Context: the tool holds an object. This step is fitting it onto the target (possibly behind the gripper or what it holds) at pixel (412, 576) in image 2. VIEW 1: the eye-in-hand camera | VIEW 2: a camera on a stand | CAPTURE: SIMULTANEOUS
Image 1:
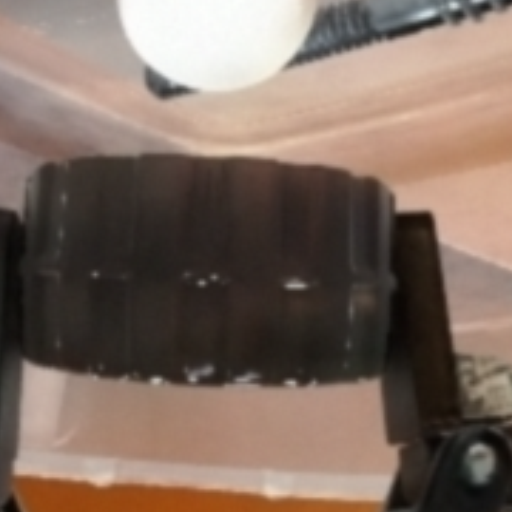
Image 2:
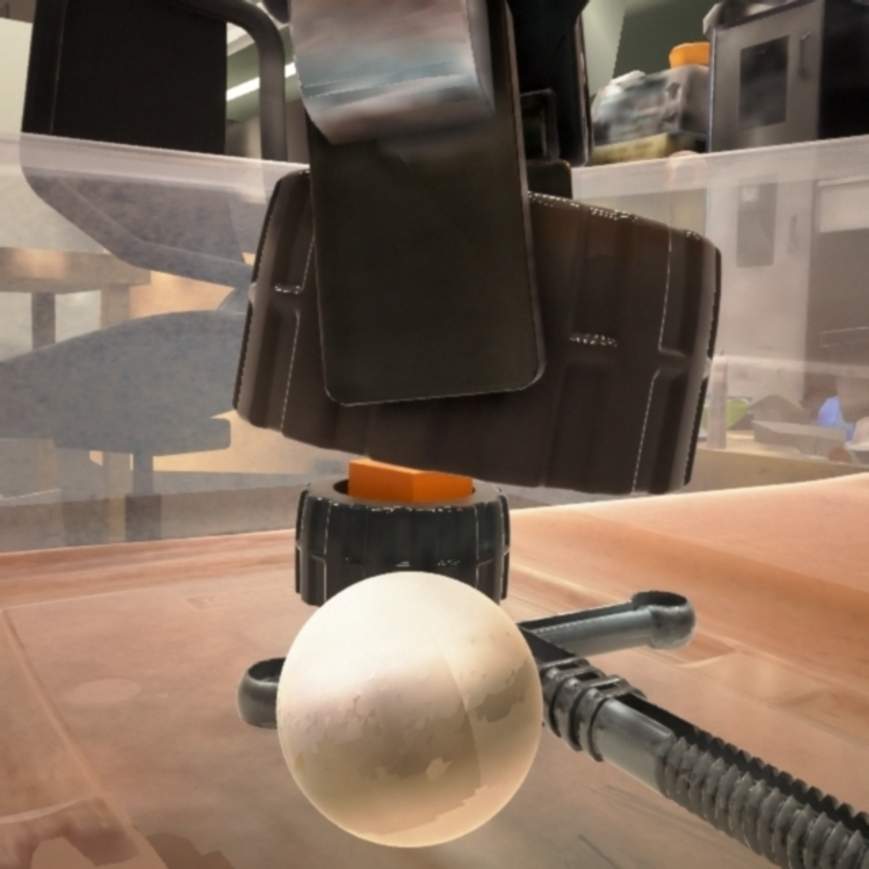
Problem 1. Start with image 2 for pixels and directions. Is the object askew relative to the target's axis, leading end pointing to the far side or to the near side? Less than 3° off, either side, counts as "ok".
ok

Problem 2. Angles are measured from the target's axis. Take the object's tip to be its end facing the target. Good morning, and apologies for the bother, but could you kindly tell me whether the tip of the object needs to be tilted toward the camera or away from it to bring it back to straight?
Toward

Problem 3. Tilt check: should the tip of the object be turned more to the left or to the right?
right

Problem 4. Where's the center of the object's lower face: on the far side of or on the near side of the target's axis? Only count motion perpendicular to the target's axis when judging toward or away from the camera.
Near side

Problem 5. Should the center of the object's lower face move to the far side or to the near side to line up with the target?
Far side
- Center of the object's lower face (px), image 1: (210, 190)
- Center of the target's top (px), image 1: (214, 79)
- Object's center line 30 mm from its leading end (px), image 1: (204, 367)
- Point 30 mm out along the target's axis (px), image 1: (209, 249)
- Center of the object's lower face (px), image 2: (459, 446)
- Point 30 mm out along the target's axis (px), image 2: (415, 357)
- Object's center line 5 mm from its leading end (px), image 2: (465, 410)
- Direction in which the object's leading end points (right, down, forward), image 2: [-0.16, 0.98, 0.11]
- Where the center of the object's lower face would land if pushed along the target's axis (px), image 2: (456, 578)
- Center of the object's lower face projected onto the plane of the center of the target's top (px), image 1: (213, 94)
